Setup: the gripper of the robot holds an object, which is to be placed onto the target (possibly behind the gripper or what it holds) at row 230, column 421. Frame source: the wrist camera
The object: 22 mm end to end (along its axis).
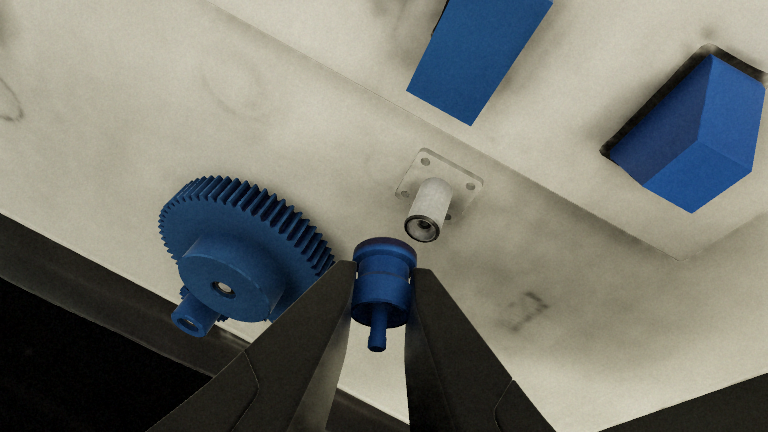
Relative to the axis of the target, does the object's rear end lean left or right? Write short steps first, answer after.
Leading end at (385, 254)
20 mm back along its center line: (377, 338)
If it were straight, that would be at (352, 327)
The difference has a component of 27.0 px right
At about 5.12 px/mm, that's 27.0 / 5.12 = 5.3 mm
Its rear end leans asin(5.3 / 20) = 15° that way, so its leading end points left
So: right

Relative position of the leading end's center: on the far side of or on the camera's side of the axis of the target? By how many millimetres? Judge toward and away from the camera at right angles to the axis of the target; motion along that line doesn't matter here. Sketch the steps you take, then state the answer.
Leading end at (385, 254), target at (421, 230)
Gap along the axis ≈ 7.0 mm
Pushed straight on, it lands at (394, 233)
Its miss has a component of 13.0 px away from the camera
Scale that way ≈ 2.94 px/mm
Offset = 13.0 / 2.94 = 4.4 mm
So: 4.4 mm to the far side

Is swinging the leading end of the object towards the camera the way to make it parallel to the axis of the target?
no
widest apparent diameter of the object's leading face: 64 px
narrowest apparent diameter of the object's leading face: 35 px
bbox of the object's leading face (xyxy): [353, 235, 417, 271]
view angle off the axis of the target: 46°
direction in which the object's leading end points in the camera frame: [0.08, -0.78, 0.62]
